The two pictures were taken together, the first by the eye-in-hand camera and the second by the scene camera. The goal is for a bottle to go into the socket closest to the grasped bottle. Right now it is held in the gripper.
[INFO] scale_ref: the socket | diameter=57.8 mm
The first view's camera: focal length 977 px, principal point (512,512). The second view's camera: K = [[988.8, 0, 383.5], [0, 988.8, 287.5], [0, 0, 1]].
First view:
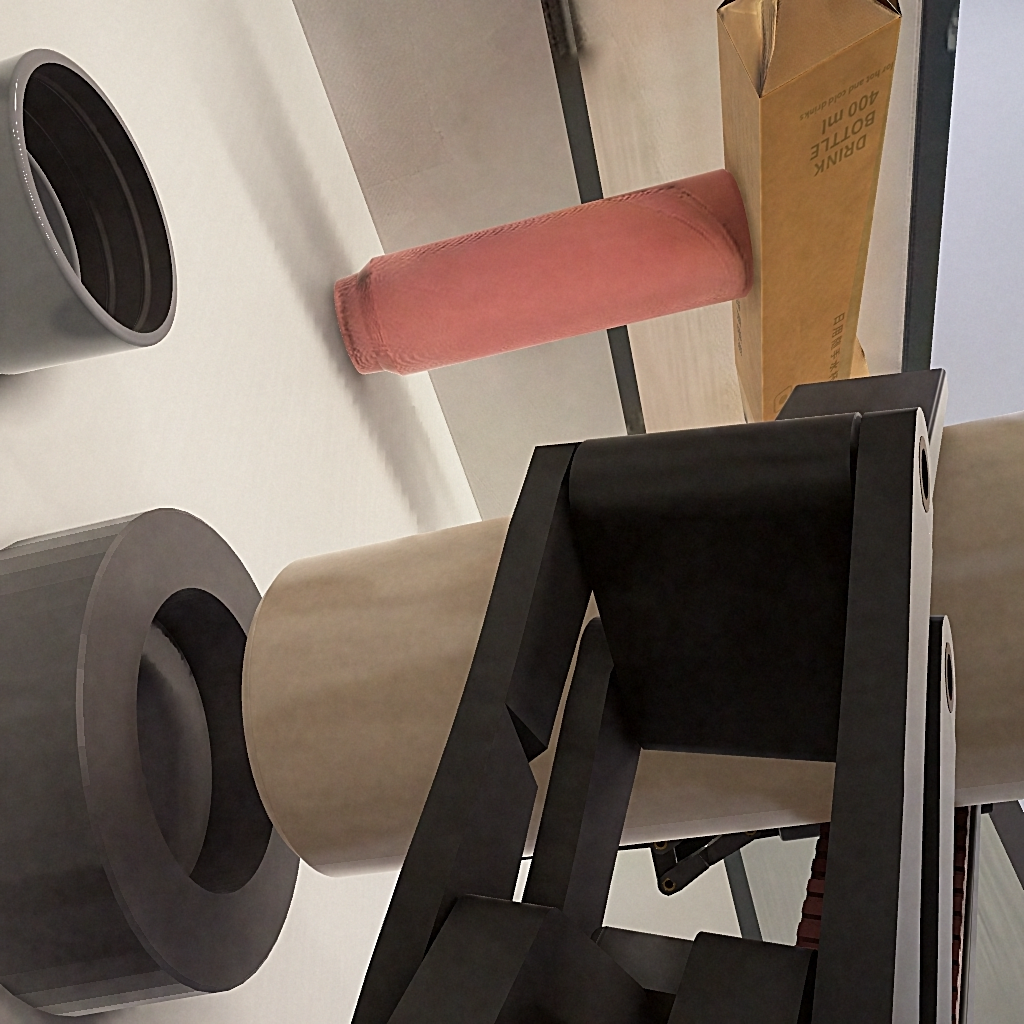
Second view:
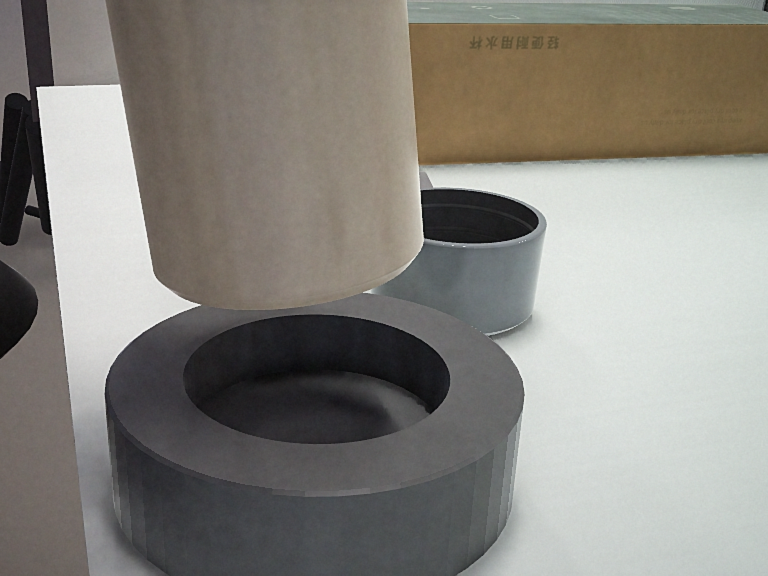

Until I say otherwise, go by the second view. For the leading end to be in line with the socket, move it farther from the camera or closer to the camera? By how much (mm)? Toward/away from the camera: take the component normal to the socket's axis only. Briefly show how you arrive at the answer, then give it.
The second view: leading end at (291,262), socket at (317,371)
The first view: leading end at (318,713), socket at (216,735)
Let g be the gap along the axis, d the offset away from the second view's camera, and s the offset to the right in the second view
s ≈ -6.1 mm
In the second view it looks 23.0 mm out along the axis: 0.88 g + 0.48 d + 0.01 s = 23.0
In the first view it looks -0.2 mm across the axis (down is positive): -0.79 d - 0.61 s = -0.2
Solving: g = 23.5 mm, d = 5.0 mm
Answer: closer, 5.0 mm

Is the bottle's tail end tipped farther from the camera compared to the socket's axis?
yes

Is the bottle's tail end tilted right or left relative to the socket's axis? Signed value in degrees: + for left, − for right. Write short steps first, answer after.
Leading end at (291,262)
50 mm back along its center line: (261,21)
If it were straight, that would be at (292,22)
The difference has a component of 31.7 px left
At about 5.2 px/mm, that's 31.7 / 5.2 = 6.1 mm
Its tail end leans asin(6.1 / 50) = 7° that way, so its leading end points right
Answer: +7
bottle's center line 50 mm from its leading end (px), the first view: (584,671)
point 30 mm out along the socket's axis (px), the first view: (365,705)
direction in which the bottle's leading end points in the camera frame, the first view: [-0.95, 0.19, 0.24]
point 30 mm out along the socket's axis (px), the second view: (320,243)
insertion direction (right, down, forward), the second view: [-0.04, 0.91, 0.40]
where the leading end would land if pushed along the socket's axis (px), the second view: (290,360)
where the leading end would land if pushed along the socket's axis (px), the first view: (198,737)
